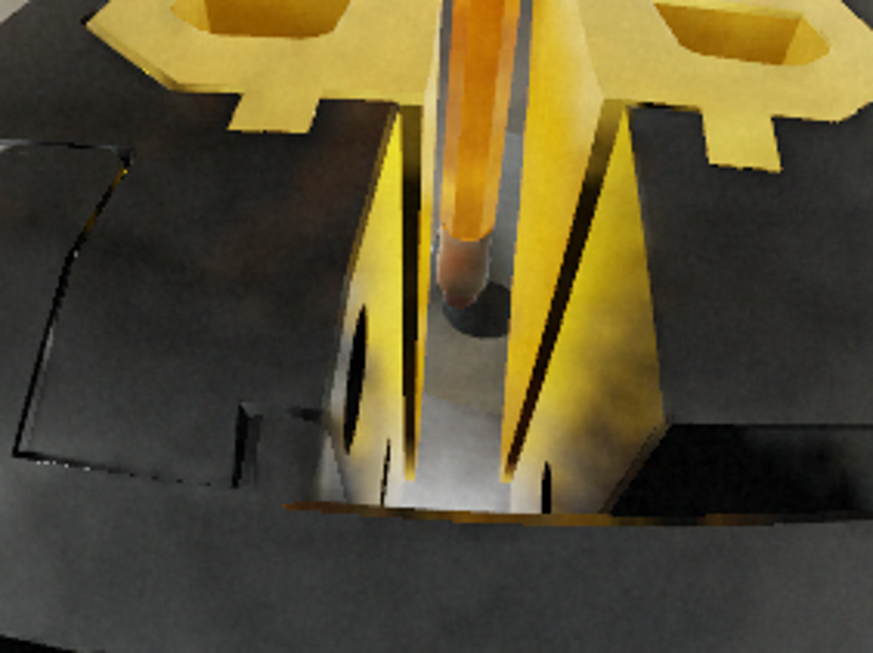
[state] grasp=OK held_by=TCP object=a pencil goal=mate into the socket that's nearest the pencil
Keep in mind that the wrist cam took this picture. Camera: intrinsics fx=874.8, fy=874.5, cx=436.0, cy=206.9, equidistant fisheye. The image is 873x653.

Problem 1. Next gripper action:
Tilt the pencil's rear end 3° right and 3° farther from the camera, pivoting on its leading end. Shift the pencil 3.7 mm right. Then guide it straight in.
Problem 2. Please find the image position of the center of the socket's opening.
[482, 308]
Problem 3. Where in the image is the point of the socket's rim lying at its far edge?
[487, 280]
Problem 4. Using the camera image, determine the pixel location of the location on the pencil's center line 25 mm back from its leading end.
[471, 173]
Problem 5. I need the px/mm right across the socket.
6.5
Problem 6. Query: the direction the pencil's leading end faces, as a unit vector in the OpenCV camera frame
[-0.04, 0.74, 0.68]
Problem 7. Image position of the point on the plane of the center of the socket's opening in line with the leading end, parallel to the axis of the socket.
[459, 297]
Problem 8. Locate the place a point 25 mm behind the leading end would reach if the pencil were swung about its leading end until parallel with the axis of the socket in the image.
[482, 169]
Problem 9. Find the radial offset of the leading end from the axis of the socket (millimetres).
4.0
